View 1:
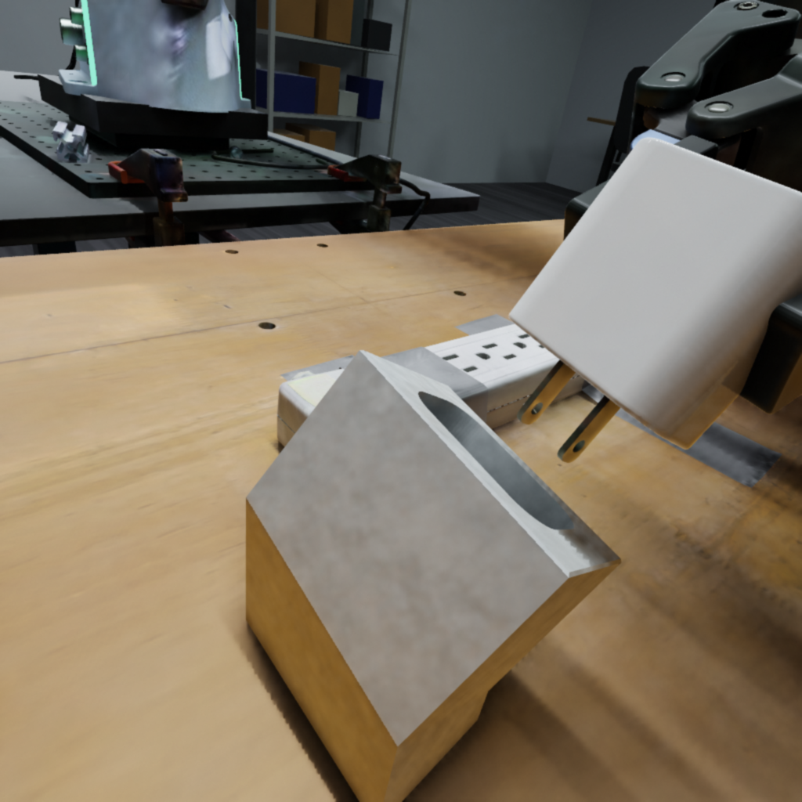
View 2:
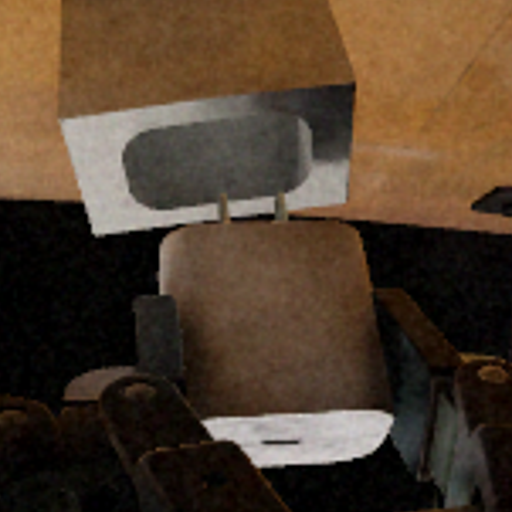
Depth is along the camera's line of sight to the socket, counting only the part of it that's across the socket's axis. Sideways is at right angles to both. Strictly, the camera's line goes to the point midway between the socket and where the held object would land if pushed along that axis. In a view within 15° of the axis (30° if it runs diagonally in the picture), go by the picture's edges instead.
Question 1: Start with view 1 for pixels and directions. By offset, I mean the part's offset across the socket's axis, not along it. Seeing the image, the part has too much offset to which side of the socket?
The right
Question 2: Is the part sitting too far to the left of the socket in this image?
No
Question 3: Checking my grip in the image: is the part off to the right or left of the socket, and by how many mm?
Right, 5 mm
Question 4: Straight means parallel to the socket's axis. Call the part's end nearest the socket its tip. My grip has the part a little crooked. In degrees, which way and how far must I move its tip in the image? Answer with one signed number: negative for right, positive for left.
3°
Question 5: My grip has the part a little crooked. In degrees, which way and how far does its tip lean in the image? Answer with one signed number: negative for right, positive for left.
-3°
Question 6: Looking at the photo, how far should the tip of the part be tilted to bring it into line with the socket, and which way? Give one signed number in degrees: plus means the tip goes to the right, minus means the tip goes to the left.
-3°
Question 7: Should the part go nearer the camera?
No
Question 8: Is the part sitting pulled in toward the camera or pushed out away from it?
Pulled in toward the camera, 3 mm.
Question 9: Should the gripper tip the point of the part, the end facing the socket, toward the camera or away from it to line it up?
Toward the camera
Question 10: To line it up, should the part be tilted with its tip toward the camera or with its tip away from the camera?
Tilt it 3° with its tip toward the camera.
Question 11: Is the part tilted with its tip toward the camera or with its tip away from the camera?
It's tilted 3° with its tip away from the camera.
